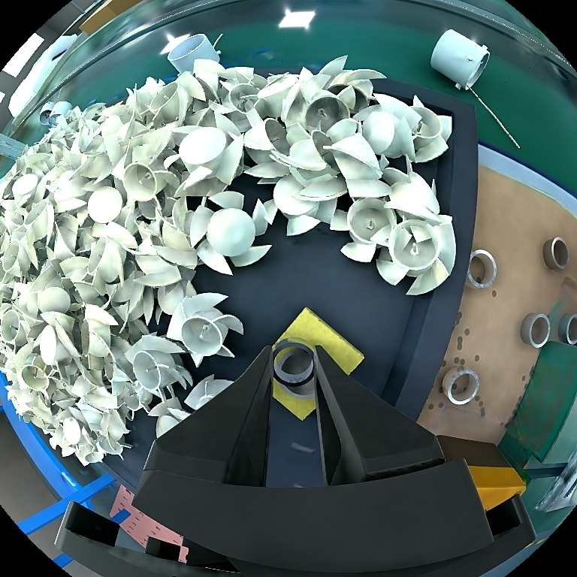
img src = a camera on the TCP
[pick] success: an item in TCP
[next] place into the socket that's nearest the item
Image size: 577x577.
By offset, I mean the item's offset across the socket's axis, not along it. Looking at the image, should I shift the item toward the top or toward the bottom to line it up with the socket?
Shift it toward the bottom of the image.
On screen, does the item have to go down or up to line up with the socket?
Down
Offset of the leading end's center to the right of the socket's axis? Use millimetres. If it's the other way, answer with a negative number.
-4.3
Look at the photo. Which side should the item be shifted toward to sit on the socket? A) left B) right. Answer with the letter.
B
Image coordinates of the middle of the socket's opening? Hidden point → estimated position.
(303, 374)
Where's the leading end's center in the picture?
(293, 358)
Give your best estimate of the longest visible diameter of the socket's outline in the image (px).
45
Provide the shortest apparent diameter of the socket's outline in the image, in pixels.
42
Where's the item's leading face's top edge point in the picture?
(293, 336)
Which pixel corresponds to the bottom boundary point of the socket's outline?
(302, 395)
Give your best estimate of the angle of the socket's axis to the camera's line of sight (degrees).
20.0
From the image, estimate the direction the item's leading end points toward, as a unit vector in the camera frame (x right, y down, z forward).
[0.04, -0.04, 1.00]
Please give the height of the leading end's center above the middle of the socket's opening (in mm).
4.3
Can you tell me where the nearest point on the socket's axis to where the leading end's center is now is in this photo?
(301, 376)
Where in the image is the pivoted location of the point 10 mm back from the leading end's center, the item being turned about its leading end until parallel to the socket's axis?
(289, 362)
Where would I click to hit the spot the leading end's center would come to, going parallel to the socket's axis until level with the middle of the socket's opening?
(295, 356)
